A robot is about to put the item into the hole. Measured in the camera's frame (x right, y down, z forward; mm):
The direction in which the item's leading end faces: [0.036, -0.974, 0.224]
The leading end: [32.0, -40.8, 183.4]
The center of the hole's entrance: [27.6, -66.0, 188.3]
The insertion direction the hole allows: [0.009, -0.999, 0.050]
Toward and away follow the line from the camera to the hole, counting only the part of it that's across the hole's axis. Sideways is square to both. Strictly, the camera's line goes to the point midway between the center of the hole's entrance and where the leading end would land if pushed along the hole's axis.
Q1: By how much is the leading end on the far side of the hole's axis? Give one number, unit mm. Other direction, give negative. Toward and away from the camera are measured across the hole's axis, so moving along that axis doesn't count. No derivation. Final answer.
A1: -2.9

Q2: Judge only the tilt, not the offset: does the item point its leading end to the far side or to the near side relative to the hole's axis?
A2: far side

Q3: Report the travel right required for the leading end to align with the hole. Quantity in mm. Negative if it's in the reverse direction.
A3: -5.1
